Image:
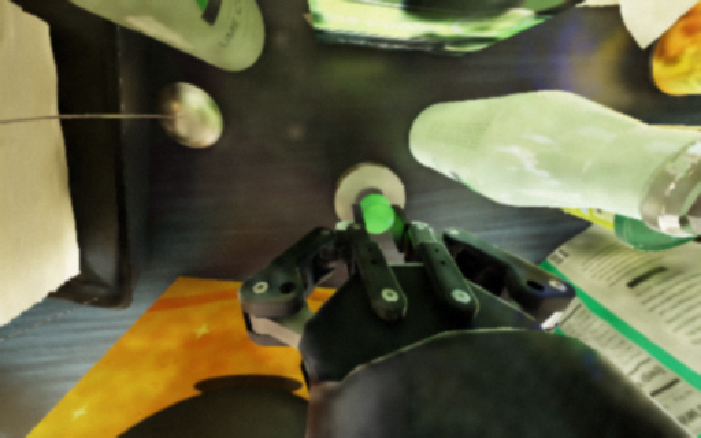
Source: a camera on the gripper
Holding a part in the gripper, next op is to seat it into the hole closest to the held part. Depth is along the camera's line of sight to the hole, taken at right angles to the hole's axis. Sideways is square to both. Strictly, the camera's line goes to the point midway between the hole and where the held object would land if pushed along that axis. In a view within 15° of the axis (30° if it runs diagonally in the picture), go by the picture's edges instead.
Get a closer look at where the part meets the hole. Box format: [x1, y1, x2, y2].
[300, 120, 440, 260]
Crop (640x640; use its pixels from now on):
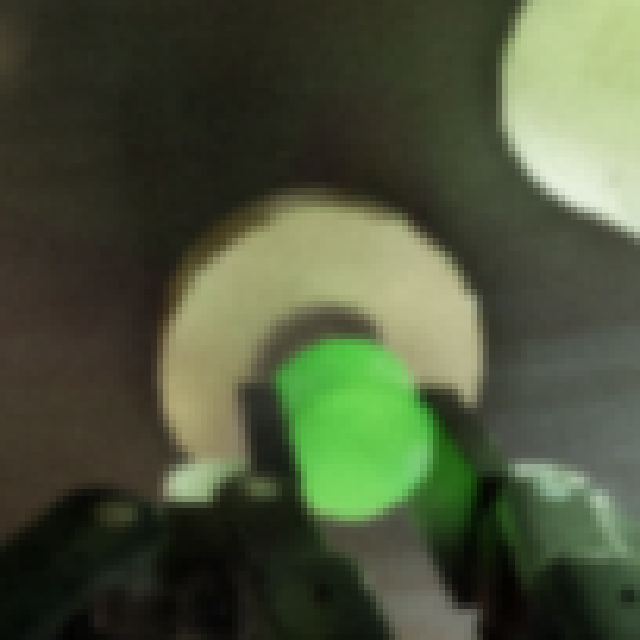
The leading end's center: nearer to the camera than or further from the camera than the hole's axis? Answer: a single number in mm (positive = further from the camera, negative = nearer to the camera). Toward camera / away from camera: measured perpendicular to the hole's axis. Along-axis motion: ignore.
+1.6
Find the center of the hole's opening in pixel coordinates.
[322, 373]
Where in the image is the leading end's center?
[338, 404]
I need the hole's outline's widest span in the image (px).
146 px
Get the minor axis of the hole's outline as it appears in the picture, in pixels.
132 px
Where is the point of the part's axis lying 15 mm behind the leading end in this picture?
[354, 443]
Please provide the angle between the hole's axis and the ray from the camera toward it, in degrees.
23°
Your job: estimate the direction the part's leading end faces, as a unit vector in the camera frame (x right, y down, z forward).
[-0.08, -0.47, 0.88]
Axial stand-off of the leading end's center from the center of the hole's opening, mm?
Can't tell exactly at this size: about 3 to 22 mm. A closer look would help.
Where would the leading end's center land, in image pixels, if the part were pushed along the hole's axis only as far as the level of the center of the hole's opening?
[326, 380]
